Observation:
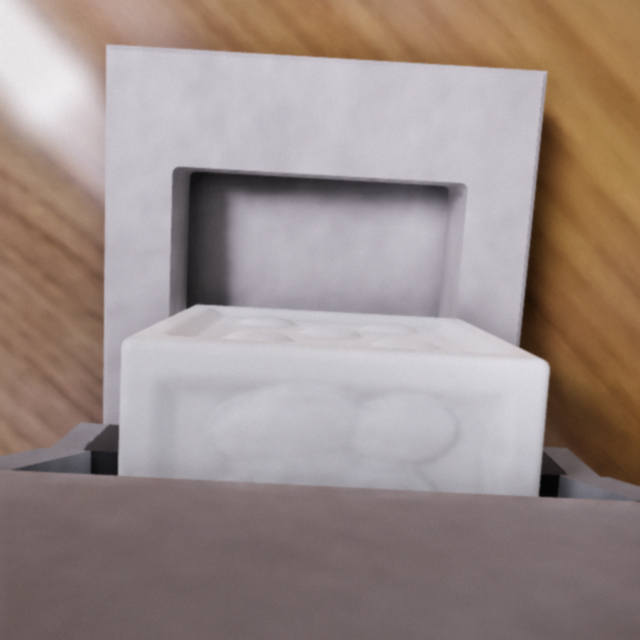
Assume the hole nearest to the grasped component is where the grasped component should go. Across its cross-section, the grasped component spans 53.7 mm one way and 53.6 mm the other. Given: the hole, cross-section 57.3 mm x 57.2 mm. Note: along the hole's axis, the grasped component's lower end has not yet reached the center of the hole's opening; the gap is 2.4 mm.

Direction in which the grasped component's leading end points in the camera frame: [-0.01, -0.10, 0.99]
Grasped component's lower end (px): (320, 443)
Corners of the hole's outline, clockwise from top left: (172, 166), (468, 183), (443, 465), (165, 451)
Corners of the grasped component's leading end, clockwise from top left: (192, 303), (463, 318), (443, 577), (182, 564)
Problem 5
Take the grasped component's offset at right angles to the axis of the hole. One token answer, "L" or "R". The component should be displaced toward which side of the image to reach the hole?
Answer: L
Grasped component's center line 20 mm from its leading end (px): (321, 475)
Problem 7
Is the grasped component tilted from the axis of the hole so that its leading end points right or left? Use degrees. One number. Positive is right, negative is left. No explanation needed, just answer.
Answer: 0
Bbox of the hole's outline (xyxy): [165, 166, 468, 465]
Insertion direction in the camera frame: [-0.01, -0.16, 0.99]
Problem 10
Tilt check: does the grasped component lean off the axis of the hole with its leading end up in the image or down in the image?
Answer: Down
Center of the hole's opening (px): (312, 321)
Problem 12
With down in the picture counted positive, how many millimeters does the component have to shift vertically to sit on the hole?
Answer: -24.6 mm
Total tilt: 3°
